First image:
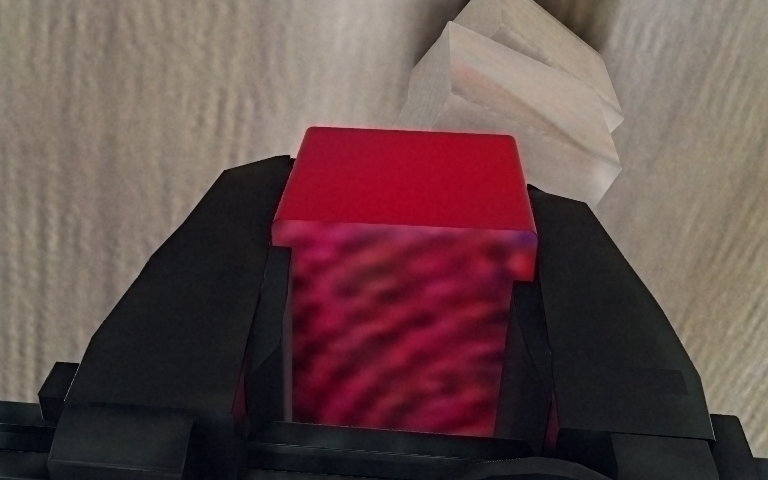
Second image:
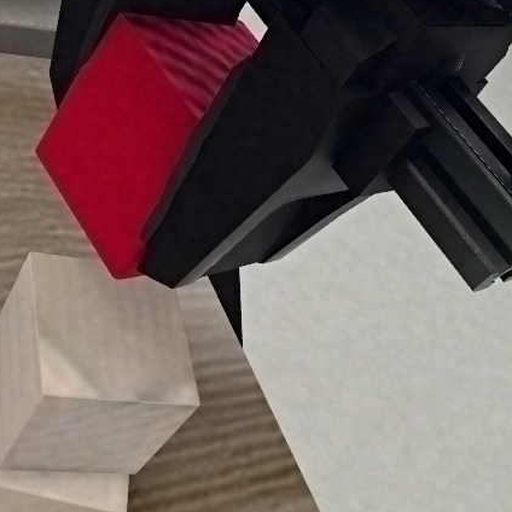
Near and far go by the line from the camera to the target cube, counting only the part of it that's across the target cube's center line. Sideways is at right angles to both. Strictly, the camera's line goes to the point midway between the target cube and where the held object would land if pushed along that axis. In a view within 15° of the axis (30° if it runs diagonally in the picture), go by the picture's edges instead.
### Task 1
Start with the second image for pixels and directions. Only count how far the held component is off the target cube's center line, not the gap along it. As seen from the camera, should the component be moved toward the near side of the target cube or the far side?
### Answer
near
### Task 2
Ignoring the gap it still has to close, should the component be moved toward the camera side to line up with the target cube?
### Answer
Yes
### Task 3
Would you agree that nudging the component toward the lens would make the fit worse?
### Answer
No
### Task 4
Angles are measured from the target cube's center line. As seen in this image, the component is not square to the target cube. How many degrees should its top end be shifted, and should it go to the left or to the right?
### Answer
3.4 degrees, to the left
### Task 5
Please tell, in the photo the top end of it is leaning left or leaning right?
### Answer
right
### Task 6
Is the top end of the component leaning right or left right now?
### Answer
Right
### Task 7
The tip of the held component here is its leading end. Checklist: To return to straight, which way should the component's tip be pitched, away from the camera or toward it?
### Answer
The tip should be pitched 5.5° away from the camera.
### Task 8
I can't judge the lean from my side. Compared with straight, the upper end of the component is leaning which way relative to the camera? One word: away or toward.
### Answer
away
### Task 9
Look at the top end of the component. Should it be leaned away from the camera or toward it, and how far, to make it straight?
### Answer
Toward the camera, 5.5 degrees
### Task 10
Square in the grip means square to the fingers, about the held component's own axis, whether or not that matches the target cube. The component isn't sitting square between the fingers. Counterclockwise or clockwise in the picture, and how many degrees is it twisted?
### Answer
Counterclockwise, 1.9°
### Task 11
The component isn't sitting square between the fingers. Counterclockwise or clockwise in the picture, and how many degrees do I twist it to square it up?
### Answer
Clockwise, 1.9°
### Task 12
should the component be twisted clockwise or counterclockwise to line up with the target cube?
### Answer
clockwise
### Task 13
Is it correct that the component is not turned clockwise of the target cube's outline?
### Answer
Yes
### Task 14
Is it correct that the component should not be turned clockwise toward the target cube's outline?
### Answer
No
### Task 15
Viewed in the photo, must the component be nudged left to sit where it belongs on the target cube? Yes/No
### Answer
No
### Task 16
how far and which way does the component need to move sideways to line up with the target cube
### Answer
8 mm right
